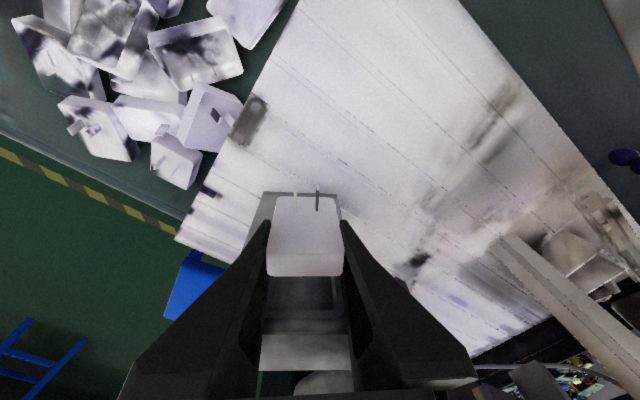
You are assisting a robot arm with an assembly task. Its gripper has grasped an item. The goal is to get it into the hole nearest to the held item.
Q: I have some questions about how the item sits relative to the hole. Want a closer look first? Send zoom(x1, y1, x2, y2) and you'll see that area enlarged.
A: zoom(200, 160, 390, 350)
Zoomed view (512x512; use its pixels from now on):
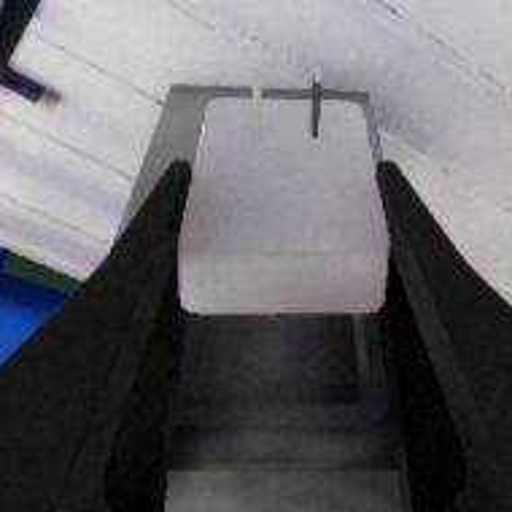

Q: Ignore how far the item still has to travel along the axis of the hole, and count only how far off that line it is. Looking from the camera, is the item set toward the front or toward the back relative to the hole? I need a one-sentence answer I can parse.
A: It is set toward the back.

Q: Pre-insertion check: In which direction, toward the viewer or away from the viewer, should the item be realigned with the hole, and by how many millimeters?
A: Toward the viewer, 2.2 mm

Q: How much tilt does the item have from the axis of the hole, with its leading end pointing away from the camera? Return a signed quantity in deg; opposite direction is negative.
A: 0

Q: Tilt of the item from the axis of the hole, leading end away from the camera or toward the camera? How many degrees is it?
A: 0 deg

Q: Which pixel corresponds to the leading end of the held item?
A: [283, 216]

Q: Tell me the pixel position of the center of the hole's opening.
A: [269, 288]

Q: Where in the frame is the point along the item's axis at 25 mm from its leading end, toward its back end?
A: [286, 118]

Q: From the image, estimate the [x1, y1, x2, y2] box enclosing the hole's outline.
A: [153, 205, 372, 404]

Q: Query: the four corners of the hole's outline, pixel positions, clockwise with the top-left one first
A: [195, 205], [349, 210], [372, 404], [153, 402]

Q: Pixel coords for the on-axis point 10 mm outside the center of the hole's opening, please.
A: [270, 256]

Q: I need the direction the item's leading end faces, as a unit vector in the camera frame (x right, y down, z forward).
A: [-0.06, 0.86, 0.51]

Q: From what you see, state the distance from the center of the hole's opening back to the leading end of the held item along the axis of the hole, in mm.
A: 19.6 mm

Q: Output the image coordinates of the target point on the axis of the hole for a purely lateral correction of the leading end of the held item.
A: [271, 223]

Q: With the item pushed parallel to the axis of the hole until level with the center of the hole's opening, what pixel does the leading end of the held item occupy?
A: [280, 281]
